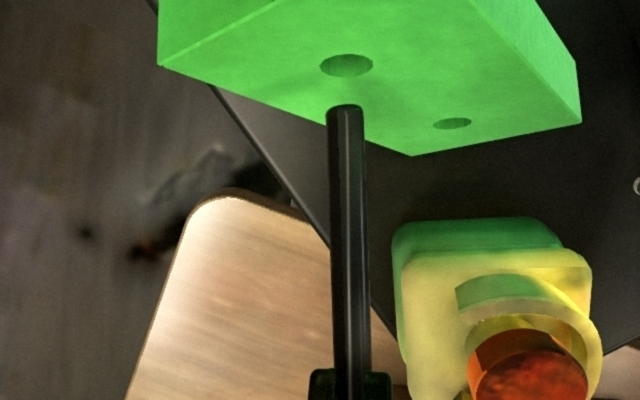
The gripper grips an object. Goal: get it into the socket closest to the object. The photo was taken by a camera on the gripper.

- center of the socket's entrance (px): [346, 66]
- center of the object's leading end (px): [344, 105]
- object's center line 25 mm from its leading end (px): [348, 204]
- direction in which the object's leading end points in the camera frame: [-0.04, -1.00, -0.01]
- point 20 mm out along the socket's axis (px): [349, 144]
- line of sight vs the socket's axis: 65°
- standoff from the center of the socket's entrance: 9 mm
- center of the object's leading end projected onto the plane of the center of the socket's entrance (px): [343, 71]
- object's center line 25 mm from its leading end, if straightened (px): [348, 203]
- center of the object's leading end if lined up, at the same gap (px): [347, 101]
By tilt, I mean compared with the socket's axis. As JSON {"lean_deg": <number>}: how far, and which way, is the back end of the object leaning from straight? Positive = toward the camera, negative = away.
{"lean_deg": -9}
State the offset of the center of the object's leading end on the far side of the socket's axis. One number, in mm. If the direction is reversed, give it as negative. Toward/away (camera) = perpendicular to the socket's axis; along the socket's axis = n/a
3
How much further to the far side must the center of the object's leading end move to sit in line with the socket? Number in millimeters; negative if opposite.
-3
